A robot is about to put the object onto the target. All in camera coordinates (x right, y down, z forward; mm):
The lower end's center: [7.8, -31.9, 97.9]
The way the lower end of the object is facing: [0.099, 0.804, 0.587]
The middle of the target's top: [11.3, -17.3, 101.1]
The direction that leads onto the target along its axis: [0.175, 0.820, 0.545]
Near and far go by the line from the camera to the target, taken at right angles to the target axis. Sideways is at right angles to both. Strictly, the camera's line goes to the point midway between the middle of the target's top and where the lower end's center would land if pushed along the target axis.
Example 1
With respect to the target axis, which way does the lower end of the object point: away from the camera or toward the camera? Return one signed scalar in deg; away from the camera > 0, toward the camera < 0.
2

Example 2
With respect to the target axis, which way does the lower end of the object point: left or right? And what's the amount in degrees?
left, 4°

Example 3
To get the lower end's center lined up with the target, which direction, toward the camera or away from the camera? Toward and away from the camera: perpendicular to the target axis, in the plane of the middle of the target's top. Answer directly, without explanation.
toward

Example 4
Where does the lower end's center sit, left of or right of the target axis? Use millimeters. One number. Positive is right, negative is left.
-1.2
